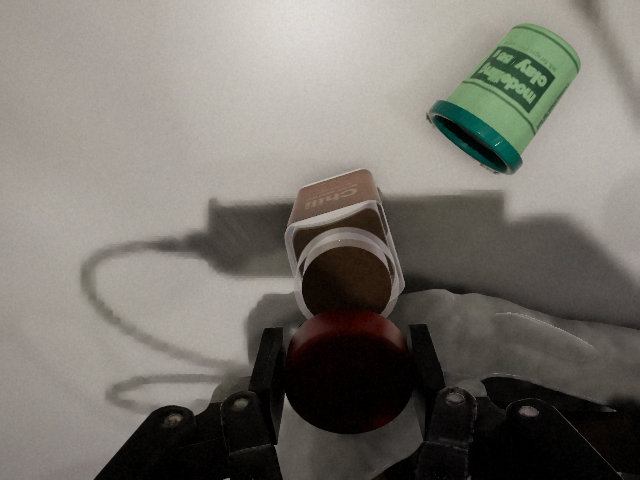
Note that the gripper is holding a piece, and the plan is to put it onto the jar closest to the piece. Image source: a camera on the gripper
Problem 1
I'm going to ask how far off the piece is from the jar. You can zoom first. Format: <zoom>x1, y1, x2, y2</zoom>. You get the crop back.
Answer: <zoom>130, 120, 490, 480</zoom>
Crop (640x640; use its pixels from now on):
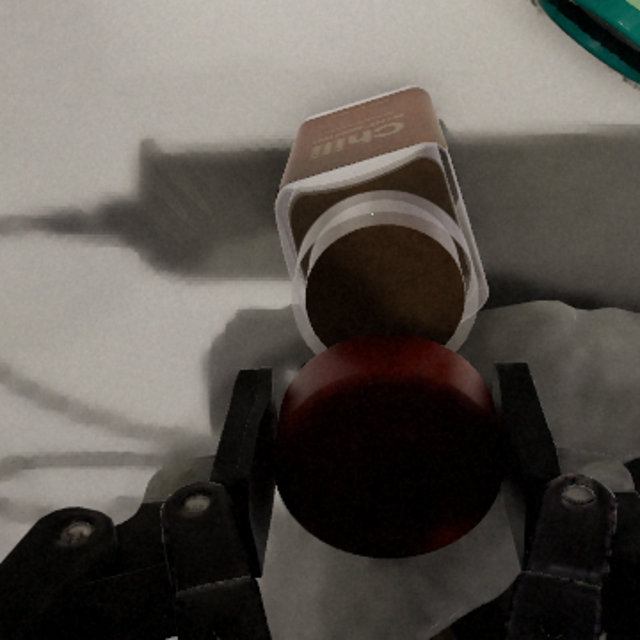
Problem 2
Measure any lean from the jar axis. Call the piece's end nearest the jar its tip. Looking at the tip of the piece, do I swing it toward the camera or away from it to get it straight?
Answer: Away
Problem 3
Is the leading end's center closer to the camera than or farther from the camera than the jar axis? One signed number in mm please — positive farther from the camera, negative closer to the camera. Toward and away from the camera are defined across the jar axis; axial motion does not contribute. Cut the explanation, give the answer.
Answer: +24.6
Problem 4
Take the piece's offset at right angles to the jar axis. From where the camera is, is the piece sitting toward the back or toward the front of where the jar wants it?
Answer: back
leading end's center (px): (387, 425)
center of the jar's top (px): (385, 299)
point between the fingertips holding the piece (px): (385, 398)
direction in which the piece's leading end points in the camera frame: [0.04, -0.39, 0.92]
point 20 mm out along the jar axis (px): (386, 344)
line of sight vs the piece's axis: 36 degrees
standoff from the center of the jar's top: 7.6 mm
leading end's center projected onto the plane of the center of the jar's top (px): (386, 406)
